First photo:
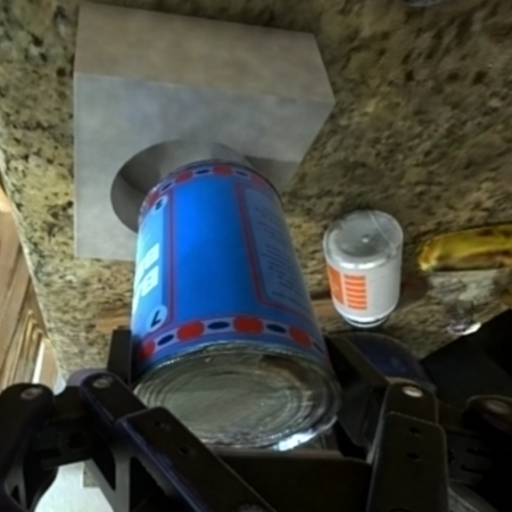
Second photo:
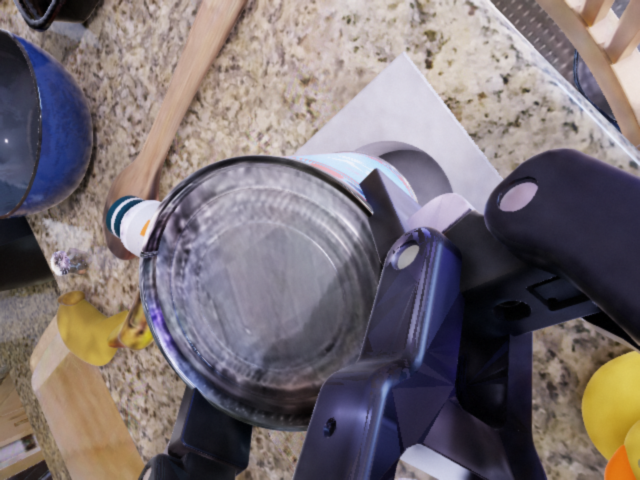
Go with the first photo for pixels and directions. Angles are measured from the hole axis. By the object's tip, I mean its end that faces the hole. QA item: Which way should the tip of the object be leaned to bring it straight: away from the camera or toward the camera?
The tip should be leaned 16° toward the camera.
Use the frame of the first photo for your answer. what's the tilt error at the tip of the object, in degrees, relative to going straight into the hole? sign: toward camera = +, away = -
-16°
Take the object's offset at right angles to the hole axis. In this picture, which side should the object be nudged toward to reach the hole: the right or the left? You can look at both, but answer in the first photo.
It should be nudged toward the left.
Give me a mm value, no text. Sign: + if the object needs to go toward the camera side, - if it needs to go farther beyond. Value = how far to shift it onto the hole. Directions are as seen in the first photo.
7.0
